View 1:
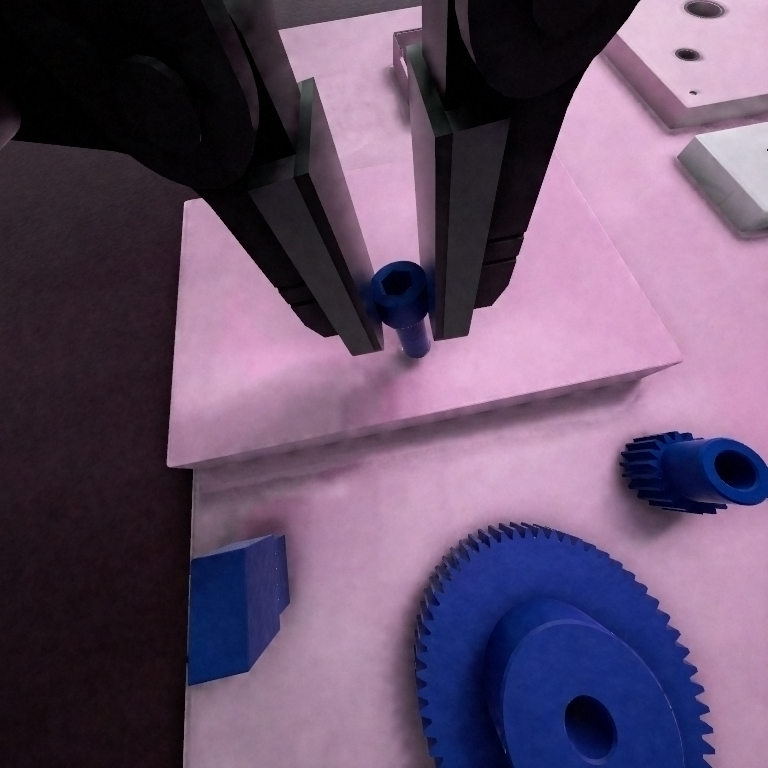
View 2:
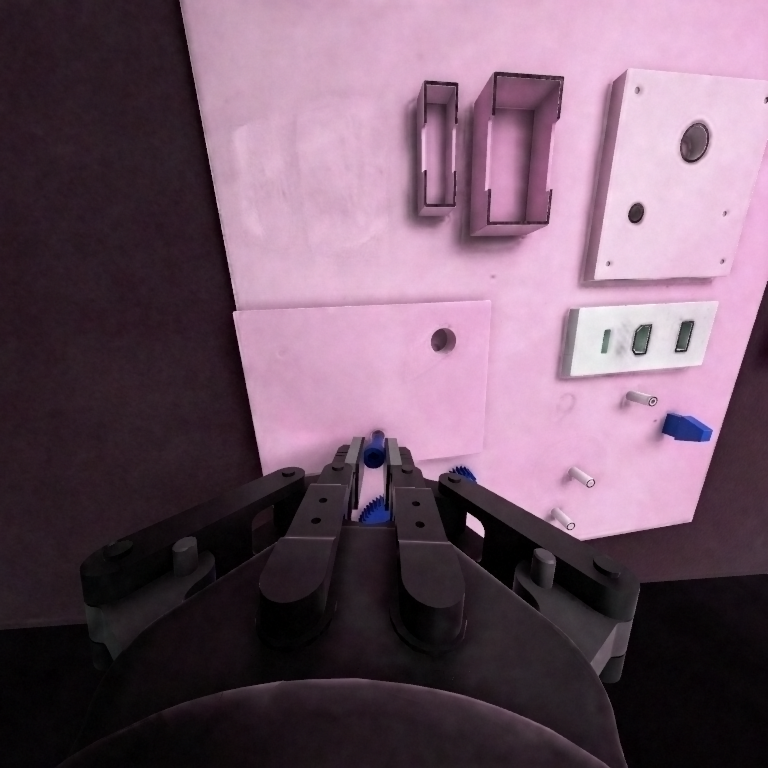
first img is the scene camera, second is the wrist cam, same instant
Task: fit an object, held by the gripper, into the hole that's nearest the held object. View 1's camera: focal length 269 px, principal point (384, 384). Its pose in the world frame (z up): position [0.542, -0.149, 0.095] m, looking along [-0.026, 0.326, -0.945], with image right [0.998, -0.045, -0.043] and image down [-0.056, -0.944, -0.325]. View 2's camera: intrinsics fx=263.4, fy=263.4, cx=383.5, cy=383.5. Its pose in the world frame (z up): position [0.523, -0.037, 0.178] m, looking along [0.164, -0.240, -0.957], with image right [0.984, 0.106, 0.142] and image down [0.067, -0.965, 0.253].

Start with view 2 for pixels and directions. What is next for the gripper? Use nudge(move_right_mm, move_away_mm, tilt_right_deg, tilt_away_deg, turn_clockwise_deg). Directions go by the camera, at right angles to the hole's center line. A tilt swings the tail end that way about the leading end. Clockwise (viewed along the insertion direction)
nudge(0.8, -1.5, 10, 8, 0)
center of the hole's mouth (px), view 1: (416, 345)
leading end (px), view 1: (416, 347)
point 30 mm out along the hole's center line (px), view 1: (426, 276)
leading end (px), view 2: (377, 440)
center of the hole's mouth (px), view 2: (378, 436)
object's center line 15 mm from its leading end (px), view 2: (375, 449)
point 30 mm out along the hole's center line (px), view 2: (384, 460)
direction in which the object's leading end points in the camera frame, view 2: [0.07, -0.16, 0.98]
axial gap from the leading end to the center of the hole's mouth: 2.3 mm
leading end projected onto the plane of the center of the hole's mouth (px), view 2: (377, 438)
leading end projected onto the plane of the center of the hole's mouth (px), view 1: (415, 350)

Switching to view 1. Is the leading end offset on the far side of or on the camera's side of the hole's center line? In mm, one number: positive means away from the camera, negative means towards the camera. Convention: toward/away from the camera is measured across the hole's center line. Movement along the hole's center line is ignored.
-1.7

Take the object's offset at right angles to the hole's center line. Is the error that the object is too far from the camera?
No
